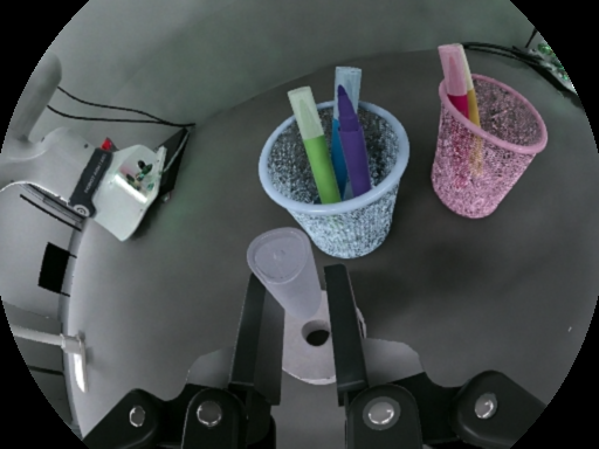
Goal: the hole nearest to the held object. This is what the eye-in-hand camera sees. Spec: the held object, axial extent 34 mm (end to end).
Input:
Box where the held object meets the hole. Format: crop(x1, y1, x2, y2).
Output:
crop(240, 190, 460, 410)
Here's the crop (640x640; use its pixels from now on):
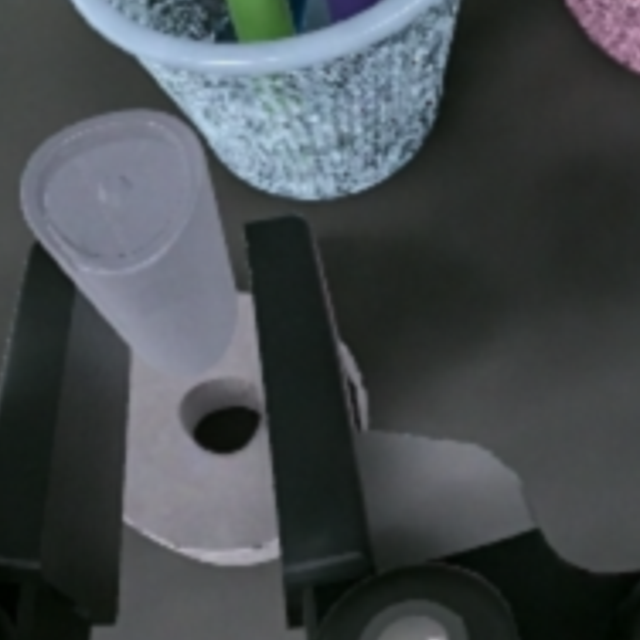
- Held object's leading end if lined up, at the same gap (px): [175, 286]
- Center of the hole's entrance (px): [221, 413]
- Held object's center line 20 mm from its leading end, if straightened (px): [148, 230]
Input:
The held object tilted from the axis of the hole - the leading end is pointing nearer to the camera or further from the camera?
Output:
Further
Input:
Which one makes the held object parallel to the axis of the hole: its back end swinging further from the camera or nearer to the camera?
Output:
Further
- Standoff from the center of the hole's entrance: 55.8 mm
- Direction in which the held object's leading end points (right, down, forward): [0.17, 0.62, 0.77]
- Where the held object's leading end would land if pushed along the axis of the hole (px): [225, 435]
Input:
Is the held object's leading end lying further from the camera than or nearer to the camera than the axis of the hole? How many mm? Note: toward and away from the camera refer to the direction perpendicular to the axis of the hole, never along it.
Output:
4.8 mm nearer
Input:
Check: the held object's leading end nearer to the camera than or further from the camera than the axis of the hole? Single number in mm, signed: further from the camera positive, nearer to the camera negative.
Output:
-4.8
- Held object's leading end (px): [180, 318]
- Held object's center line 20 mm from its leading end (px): [147, 255]
